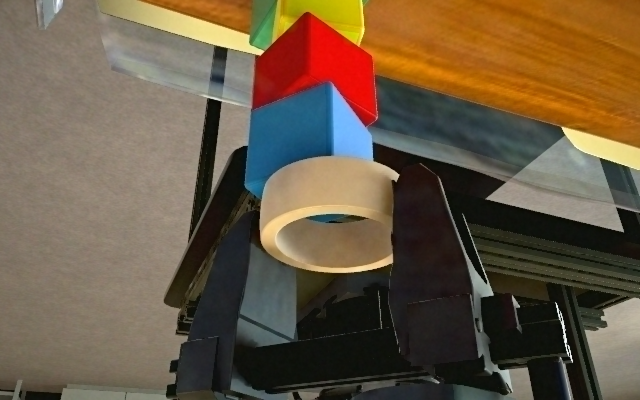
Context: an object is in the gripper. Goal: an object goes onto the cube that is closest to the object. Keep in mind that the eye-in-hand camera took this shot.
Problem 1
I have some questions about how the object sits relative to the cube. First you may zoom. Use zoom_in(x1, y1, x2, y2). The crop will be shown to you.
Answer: zoom_in(170, 60, 460, 350)
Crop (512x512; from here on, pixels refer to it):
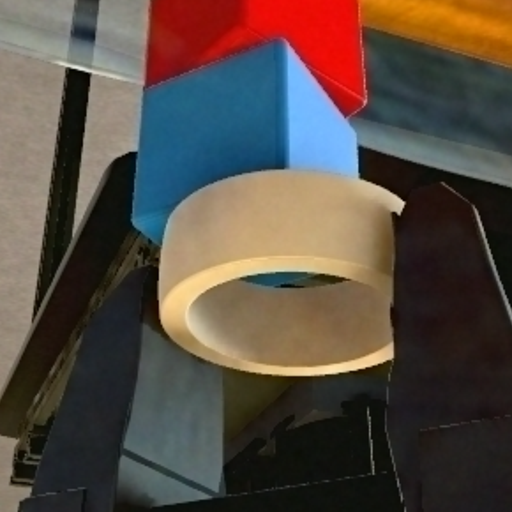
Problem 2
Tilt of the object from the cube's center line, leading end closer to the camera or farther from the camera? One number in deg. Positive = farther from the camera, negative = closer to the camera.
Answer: -0.4
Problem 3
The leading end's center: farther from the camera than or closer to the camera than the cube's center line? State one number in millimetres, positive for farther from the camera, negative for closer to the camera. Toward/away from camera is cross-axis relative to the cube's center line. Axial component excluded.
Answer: -6.2
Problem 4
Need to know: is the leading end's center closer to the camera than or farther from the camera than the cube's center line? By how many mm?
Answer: Closer, 6.2 mm
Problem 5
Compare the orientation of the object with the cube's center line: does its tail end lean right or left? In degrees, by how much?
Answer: Left, 0.8°
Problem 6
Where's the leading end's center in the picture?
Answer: [293, 240]
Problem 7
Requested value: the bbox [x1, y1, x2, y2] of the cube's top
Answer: [126, 175, 367, 302]
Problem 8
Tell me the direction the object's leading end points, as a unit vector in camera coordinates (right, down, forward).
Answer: [0.01, -0.86, 0.51]
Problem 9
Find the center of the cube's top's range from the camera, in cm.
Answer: 15.7 cm
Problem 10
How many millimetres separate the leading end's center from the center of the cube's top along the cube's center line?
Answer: 2.7 mm
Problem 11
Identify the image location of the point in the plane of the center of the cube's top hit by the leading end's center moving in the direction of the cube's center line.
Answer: [293, 226]
